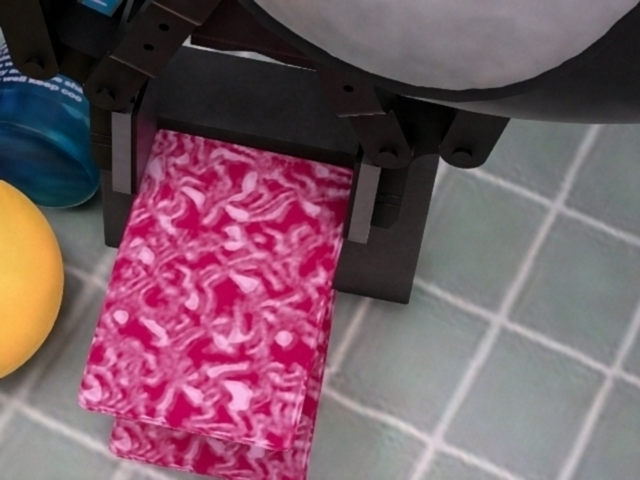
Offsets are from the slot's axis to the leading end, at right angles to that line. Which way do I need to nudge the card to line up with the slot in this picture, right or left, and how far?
Right, 9 mm
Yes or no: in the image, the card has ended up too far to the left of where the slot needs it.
Yes
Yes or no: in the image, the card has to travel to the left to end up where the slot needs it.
No
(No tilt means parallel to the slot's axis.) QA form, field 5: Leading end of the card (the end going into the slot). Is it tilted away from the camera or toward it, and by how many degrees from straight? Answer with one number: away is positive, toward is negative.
-2°
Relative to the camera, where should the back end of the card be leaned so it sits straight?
Toward the camera
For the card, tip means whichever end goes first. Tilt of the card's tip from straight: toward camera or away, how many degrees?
Toward, 2°
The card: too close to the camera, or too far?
Too close
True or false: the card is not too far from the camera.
True
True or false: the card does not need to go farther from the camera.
False
